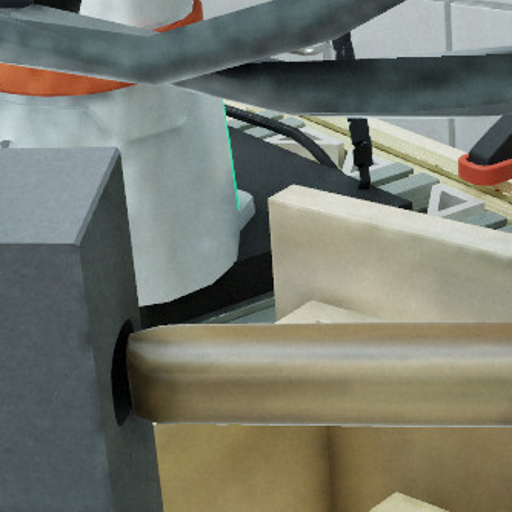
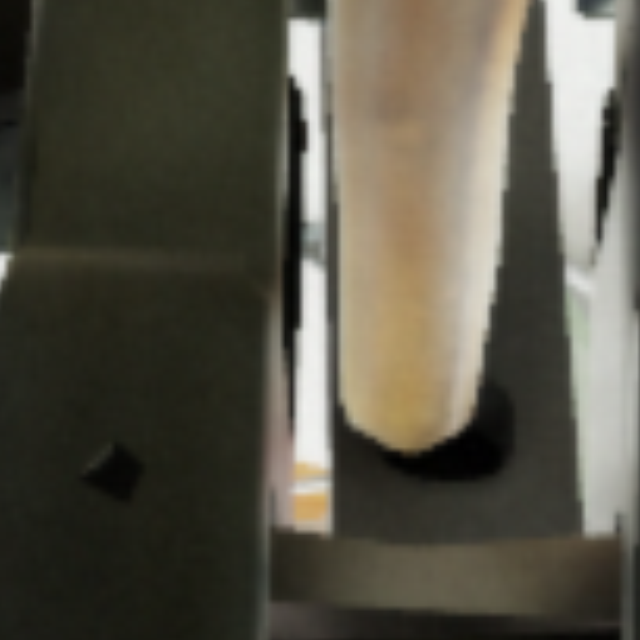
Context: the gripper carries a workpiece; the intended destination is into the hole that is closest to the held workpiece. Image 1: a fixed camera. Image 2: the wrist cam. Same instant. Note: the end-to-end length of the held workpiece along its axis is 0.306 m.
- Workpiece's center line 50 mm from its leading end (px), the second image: [419, 236]
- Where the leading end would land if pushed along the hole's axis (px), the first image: [132, 374]
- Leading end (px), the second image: [408, 399]
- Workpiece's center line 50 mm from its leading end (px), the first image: [474, 376]
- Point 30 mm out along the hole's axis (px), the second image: [457, 330]
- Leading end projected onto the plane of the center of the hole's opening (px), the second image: [408, 400]
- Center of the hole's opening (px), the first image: [124, 371]
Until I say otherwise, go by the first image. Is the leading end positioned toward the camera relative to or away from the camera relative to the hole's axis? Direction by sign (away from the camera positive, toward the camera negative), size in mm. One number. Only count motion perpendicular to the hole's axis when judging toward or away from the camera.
5
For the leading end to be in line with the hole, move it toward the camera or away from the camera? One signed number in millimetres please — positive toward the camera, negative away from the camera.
5
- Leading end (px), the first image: [133, 374]
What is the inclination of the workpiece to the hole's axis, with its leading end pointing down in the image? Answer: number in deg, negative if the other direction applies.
1
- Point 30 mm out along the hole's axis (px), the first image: [327, 377]
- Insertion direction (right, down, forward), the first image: [-0.95, 0.02, 0.32]
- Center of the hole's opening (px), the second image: [444, 425]
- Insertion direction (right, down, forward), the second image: [0.02, 0.50, 0.86]
